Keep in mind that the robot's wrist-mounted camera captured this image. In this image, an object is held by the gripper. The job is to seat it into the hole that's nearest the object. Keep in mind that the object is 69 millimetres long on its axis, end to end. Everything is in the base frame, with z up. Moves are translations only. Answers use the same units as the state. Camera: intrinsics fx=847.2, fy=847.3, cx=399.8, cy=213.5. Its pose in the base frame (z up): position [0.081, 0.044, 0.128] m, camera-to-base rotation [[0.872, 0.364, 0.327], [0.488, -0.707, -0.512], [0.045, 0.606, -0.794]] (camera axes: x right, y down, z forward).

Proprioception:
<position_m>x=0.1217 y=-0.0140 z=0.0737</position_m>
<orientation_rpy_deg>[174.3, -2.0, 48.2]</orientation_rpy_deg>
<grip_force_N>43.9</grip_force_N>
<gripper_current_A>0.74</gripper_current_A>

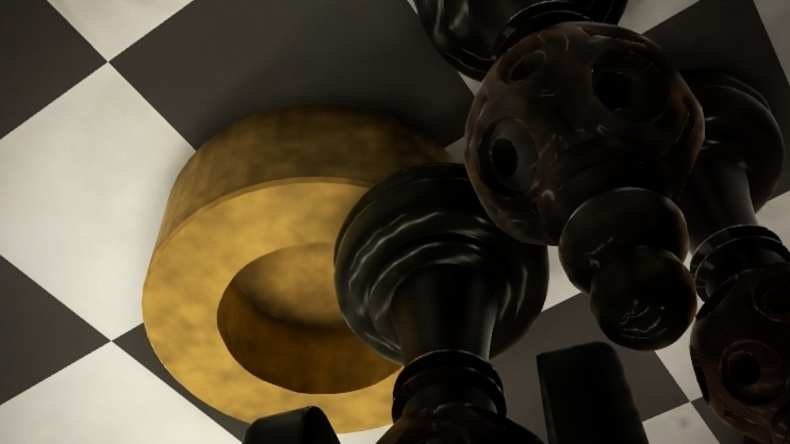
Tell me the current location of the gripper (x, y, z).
x=0.1217 y=-0.0140 z=0.0737
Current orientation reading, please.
[174.3, -2.0, 48.2]
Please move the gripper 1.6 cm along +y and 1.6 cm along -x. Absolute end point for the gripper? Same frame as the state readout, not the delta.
x=0.1057 y=0.0020 z=0.0737
